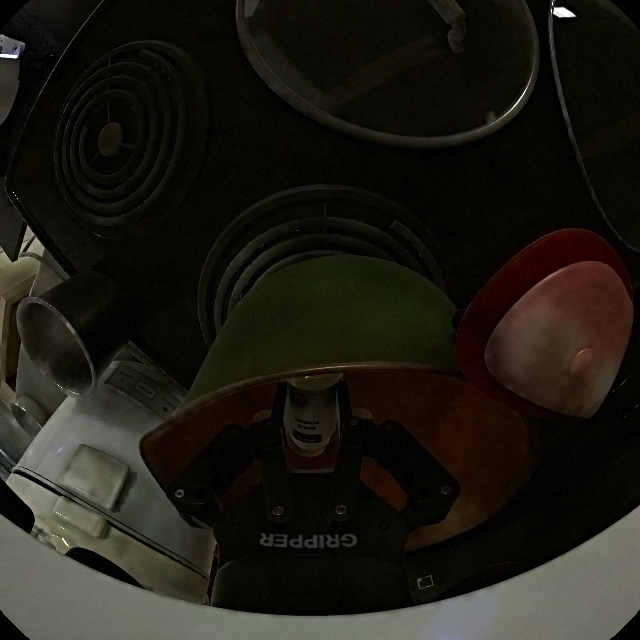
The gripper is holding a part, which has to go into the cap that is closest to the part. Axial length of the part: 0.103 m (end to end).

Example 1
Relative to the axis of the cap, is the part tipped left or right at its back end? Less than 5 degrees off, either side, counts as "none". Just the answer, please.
Left

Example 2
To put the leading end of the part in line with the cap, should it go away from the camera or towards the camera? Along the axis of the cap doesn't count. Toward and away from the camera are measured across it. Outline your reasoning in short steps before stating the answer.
Leading end at (311, 433), cap at (309, 433)
Gap along the axis ≈ 6.6 mm
Pushed straight in, it lands at (309, 437)
Its miss has a component of 4.1 px towards the camera
Scale that way ≈ 0.8 px/mm
Offset = 4.1 / 0.8 = 5.1 mm
So: Away

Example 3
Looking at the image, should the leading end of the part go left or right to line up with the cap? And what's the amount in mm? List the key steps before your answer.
Leading end at (311, 433), cap at (309, 433)
Gap along the axis ≈ 6.6 mm
Pushed straight in, it lands at (309, 437)
Its miss has a component of 1.9 px right
Scale that way ≈ 1.06 px/mm
Offset = 1.9 / 1.06 = 1.8 mm
So: Left, 1.8 mm

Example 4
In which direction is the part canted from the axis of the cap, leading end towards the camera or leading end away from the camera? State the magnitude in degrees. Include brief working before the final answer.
Leading end at (311, 433)
50 mm back along its center line: (311, 402)
If it were straight, that would be at (322, 395)
The difference has a component of 8.2 px towards the camera
At about 0.85 px/mm, that's 8.2 / 0.85 = 9.6 mm
Its back end leans asin(9.6 / 50) = 11° that way, so its leading end points away from the camera
So: Away, 11 degrees

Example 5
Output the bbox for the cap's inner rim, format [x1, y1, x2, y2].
[288, 417, 329, 449]

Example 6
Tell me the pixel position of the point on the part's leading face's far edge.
(315, 417)

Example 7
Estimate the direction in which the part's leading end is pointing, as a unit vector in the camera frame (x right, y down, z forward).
[-0.03, 0.78, 0.62]

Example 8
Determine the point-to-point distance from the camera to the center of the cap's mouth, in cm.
28.8 cm
